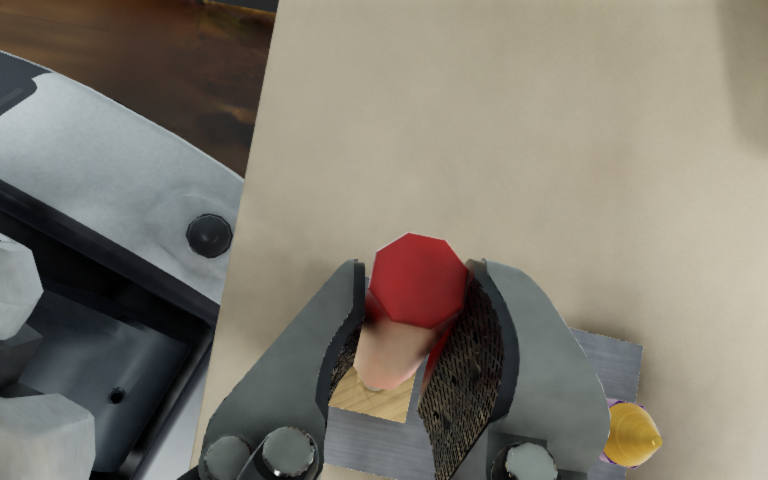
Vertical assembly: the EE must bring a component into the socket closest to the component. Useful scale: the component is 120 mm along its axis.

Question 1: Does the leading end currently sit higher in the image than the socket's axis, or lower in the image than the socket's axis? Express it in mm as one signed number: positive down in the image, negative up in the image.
1.9
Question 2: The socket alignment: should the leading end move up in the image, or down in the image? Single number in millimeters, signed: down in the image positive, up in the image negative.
-1.9
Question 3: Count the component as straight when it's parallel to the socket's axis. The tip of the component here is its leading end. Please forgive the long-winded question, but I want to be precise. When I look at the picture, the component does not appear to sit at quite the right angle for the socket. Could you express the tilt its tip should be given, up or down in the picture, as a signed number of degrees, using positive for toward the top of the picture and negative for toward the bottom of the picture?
+10°
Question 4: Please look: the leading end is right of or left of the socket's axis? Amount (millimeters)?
Left, 0.6 mm
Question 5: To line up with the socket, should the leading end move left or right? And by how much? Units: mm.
Right, 0.6 mm
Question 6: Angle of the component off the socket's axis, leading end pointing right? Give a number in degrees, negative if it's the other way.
1
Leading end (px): (374, 379)
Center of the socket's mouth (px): (374, 373)
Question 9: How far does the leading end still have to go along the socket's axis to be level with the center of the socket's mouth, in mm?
Can't tell exactly when looking along the axis: roughly 0 to 13 mm. A side view would settle it.
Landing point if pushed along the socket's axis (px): (373, 378)
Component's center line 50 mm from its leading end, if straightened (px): (391, 384)
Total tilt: 11 deg
